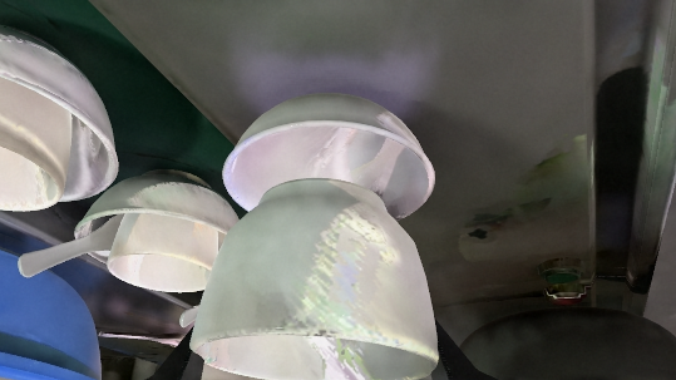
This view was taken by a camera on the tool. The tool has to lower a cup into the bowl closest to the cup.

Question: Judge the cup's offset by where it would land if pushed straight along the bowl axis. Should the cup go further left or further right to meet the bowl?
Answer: right
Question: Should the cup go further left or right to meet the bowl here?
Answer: right
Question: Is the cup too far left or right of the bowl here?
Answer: left
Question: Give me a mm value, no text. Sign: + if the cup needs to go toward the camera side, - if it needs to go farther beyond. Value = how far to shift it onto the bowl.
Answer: -40.5
